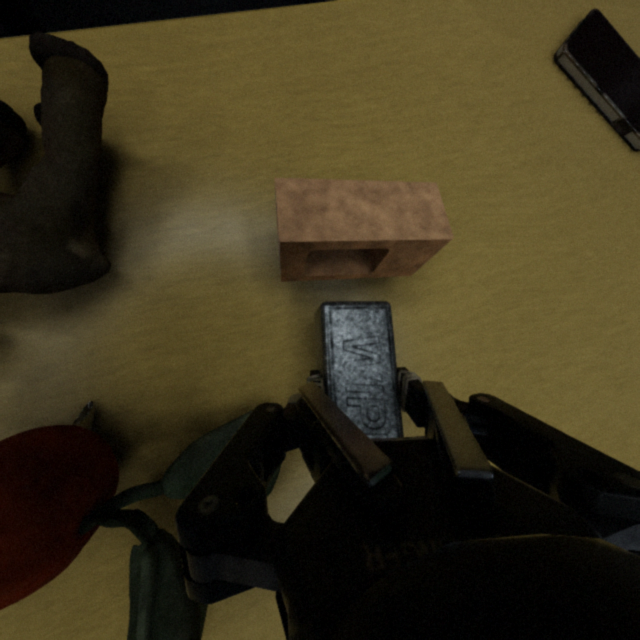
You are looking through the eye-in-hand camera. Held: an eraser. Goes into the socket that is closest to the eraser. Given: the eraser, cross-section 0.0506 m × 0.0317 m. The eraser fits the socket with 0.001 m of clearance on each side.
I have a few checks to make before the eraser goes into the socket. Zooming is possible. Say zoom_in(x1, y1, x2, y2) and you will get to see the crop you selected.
zoom_in(220, 200, 510, 490)
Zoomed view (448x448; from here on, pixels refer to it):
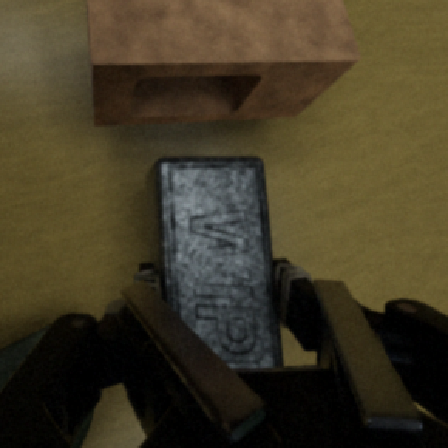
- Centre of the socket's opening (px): (192, 97)
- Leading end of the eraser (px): (201, 162)
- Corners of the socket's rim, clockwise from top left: (135, 77), (264, 74), (235, 113), (129, 118)
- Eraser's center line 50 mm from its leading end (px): (209, 269)
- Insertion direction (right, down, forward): [-0.12, -0.96, 0.26]
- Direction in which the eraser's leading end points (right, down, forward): [-0.05, -0.99, 0.15]
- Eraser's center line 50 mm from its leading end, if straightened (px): (218, 269)
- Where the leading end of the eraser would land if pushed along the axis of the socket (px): (194, 118)
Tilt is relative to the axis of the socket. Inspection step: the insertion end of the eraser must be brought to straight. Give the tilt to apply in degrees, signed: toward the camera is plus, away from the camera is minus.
-5.8°
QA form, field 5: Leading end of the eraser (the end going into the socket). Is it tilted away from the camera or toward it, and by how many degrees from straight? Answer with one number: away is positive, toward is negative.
-5.8°
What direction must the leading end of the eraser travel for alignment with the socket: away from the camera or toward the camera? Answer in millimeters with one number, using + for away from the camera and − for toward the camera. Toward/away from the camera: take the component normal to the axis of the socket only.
-21.0
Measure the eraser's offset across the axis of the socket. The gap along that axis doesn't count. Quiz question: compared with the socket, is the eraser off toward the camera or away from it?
Away from it
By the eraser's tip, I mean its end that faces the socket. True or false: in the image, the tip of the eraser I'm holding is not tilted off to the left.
True
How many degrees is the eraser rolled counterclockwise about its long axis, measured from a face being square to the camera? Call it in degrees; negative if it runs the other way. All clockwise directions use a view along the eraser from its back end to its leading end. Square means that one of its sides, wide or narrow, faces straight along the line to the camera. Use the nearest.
-19.2
